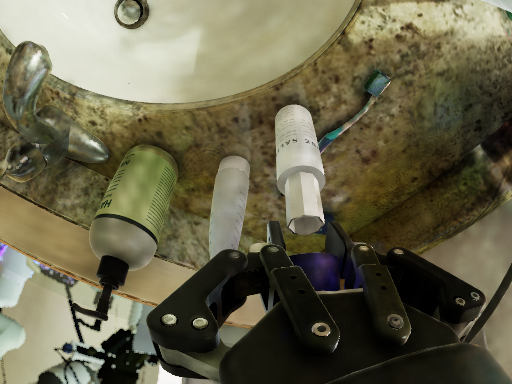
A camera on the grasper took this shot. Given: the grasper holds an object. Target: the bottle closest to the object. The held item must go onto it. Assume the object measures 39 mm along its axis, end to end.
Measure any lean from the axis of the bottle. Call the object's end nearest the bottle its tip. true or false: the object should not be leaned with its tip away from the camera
false
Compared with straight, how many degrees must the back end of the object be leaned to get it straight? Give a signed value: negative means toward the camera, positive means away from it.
-10°
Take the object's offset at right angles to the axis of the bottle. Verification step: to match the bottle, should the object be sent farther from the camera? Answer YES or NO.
NO
